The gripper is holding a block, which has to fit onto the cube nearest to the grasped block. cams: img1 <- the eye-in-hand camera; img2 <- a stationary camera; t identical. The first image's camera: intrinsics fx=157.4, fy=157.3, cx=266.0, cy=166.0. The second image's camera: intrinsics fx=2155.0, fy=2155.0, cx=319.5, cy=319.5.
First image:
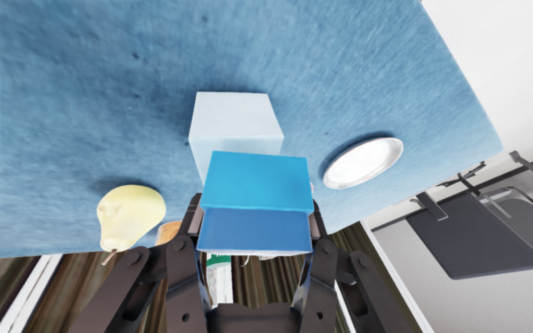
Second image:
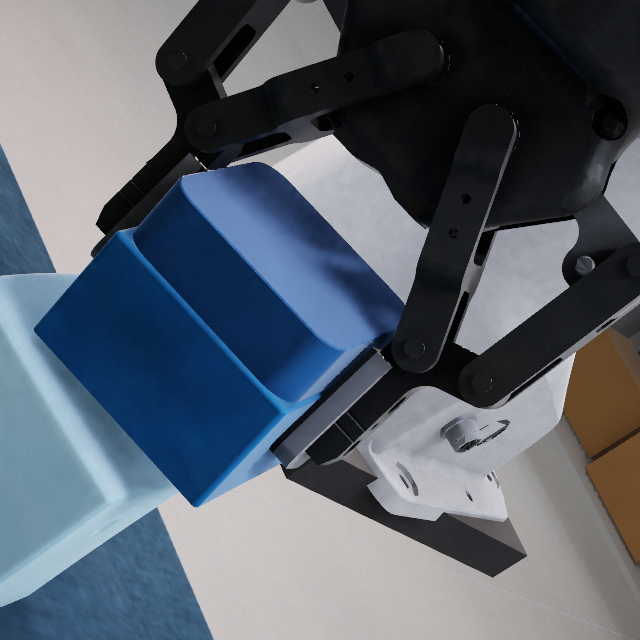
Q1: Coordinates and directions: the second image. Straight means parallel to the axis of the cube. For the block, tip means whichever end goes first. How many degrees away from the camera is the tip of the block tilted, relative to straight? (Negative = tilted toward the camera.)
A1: 7°
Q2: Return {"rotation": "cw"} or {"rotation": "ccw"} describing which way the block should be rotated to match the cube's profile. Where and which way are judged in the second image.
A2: {"rotation": "cw"}
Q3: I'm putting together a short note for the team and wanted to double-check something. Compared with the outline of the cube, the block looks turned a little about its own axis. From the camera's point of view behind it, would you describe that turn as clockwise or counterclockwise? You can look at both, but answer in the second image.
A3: Counterclockwise
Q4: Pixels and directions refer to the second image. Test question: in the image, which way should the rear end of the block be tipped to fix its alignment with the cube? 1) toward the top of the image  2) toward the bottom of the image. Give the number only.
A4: 2
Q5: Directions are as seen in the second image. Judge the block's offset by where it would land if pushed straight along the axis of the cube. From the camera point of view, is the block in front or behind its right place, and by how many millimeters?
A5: Behind, 1.6 mm
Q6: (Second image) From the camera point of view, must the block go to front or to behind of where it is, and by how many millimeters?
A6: To front, 1.6 mm
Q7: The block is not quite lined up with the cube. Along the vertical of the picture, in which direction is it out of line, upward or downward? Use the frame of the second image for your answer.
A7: Downward
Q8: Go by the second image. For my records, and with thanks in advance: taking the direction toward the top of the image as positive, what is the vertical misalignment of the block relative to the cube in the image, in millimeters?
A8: -14.7 mm
